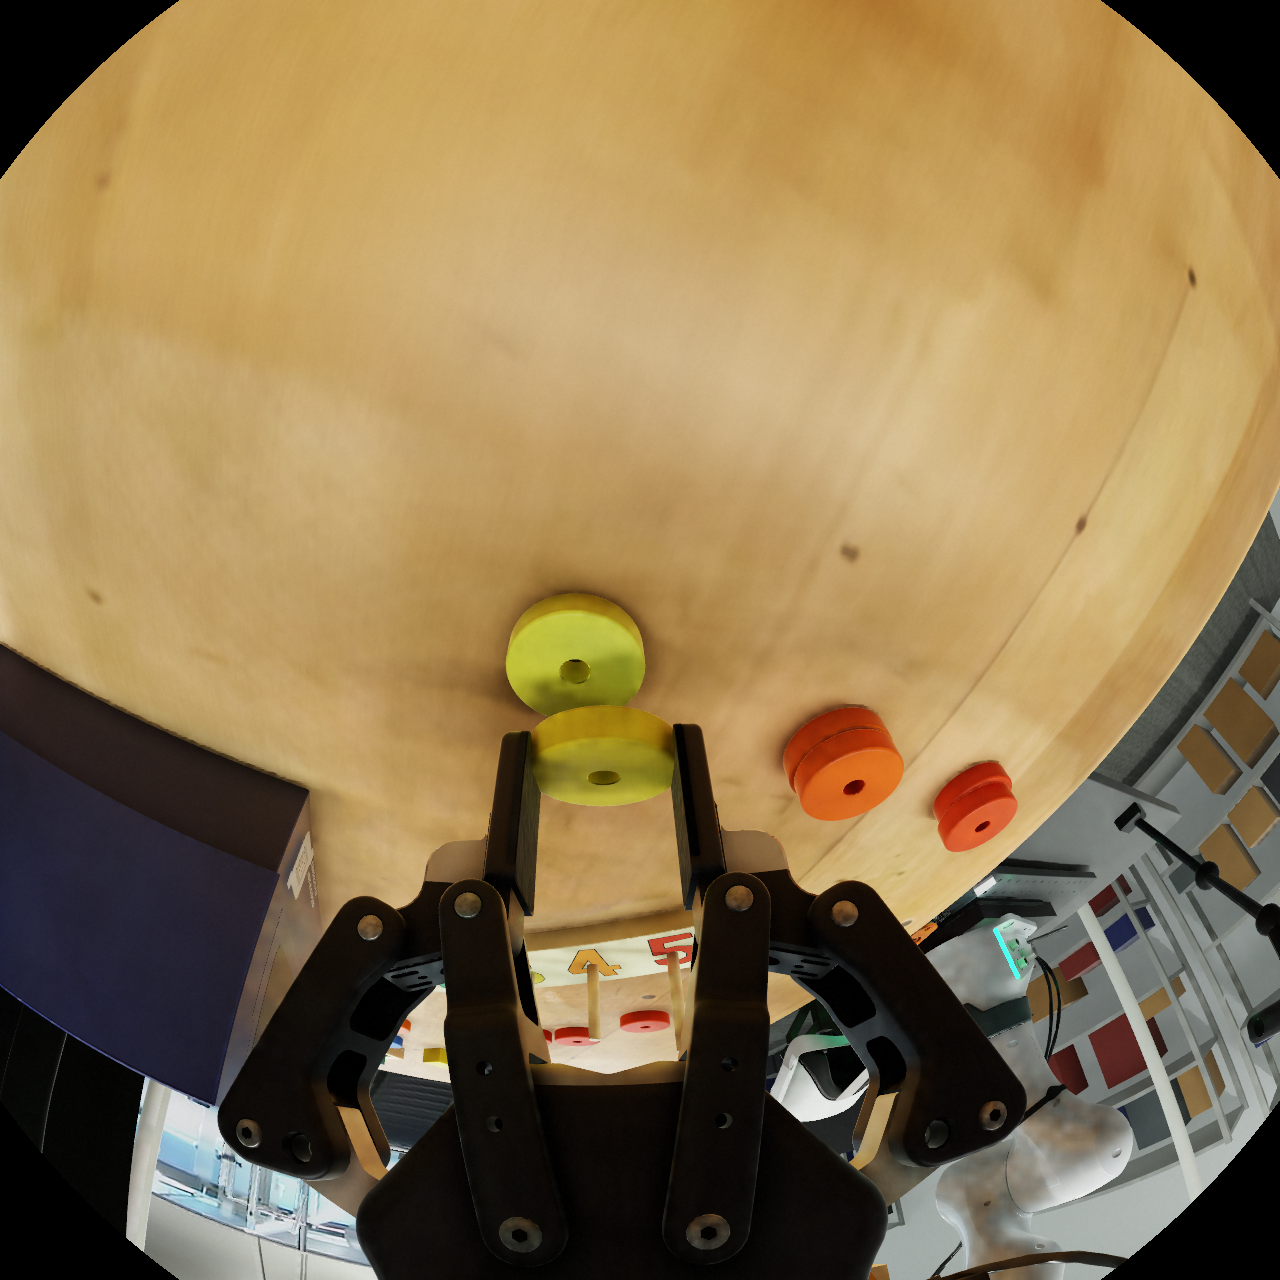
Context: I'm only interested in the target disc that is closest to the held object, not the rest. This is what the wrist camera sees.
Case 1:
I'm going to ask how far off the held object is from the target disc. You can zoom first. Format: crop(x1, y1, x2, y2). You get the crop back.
crop(450, 570, 730, 850)
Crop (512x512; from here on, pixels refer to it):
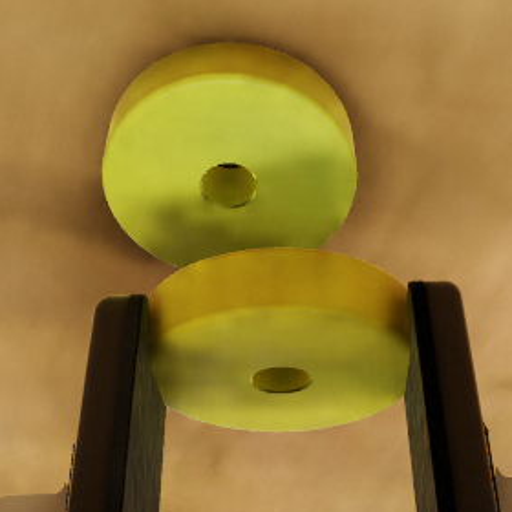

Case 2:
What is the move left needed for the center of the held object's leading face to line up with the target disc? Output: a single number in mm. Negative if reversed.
7.0

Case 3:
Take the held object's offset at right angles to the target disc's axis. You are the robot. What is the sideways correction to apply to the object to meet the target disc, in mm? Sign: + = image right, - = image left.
-7.0 mm

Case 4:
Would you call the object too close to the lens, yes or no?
No

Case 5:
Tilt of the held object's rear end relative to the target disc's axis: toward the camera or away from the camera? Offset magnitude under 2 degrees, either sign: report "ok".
away

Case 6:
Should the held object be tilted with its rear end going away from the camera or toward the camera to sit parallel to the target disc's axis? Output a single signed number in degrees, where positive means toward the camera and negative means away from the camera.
15.5

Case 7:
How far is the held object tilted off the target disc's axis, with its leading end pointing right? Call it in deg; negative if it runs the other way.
-0.4
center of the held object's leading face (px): (279, 318)
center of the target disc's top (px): (228, 186)
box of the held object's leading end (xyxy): [143, 243, 414, 377]
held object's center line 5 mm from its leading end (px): (280, 351)
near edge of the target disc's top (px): (228, 75)
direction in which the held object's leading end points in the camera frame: [-0.06, -0.77, 0.64]
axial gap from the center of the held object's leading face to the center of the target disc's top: 15.2 mm
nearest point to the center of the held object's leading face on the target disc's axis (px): (225, 259)
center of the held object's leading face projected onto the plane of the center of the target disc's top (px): (278, 244)
